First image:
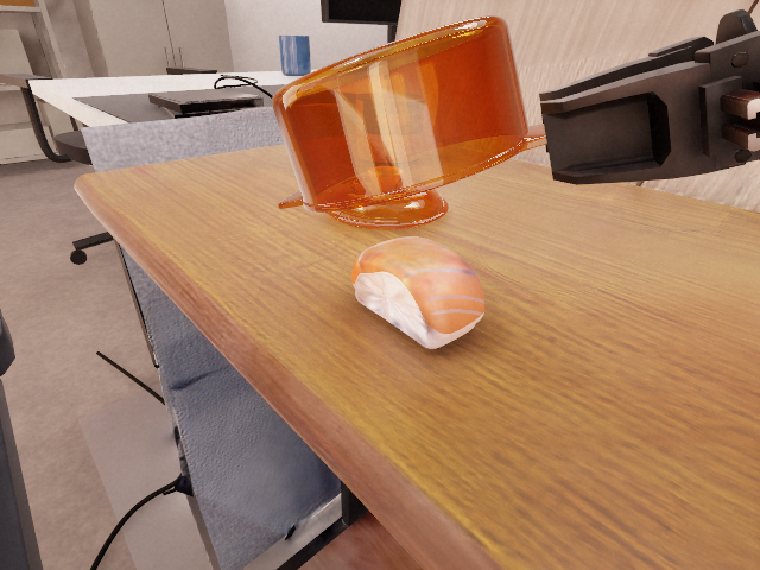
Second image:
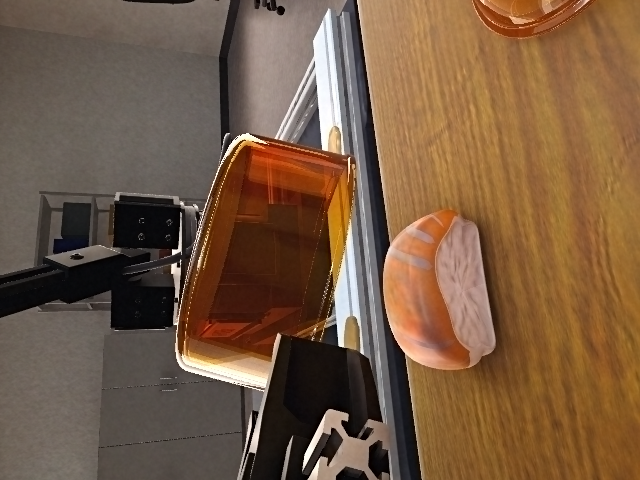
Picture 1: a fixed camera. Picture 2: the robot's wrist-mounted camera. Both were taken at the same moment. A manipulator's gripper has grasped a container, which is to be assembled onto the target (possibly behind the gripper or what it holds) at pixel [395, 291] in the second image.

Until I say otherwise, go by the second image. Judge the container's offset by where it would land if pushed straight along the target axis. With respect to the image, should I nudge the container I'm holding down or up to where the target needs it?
down
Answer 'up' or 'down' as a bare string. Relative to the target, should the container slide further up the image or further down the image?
down
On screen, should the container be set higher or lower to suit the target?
lower
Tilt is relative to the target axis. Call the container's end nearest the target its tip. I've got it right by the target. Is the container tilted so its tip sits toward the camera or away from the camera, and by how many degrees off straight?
Tip toward the camera, 13°
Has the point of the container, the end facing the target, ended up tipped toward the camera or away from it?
Toward the camera
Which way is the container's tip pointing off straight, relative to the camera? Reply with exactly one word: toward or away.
toward
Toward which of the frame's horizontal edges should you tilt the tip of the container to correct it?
Toward the top edge
